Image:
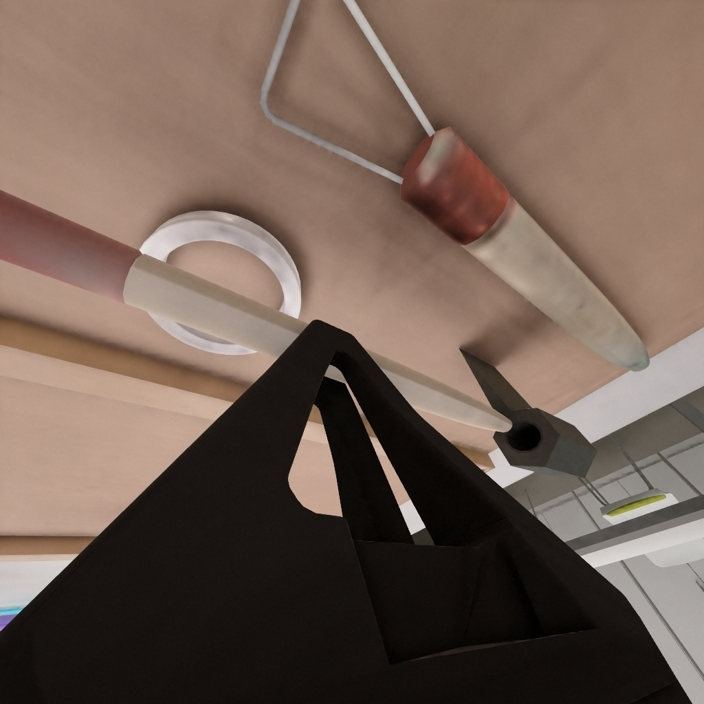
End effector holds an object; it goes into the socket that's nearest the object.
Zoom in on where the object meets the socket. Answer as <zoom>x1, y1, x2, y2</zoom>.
<zoom>420, 370, 560, 510</zoom>
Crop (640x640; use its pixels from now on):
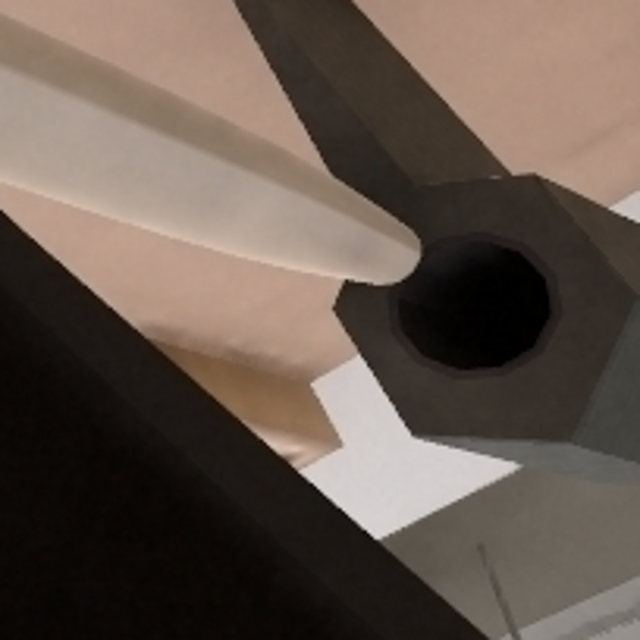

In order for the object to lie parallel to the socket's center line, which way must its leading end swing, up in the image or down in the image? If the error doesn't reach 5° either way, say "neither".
neither

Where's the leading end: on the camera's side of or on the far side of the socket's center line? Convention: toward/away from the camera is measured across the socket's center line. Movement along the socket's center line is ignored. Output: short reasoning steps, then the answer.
Leading end at (393, 256), socket at (470, 304)
Gap along the axis ≈ 2.9 mm
Pushed straight in, it lands at (408, 262)
Its miss has a component of 72.1 px away from the camera
Scale that way ≈ 10.34 px/mm
Offset = 72.1 / 10.34 = 7.0 mm
So: Far side

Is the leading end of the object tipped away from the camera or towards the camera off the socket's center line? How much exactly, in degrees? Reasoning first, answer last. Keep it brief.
If it were straight, the object would be seen about 29° from end-on
It's seen about 33° from end-on
Its tail end leans 33 - 29 = 4° away from the camera, so its leading end points towards the camera
So: 4° towards

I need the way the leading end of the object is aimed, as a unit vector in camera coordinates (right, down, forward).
[0.83, 0.35, 0.43]

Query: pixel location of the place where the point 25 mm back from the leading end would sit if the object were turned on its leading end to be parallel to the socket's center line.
(250, 203)
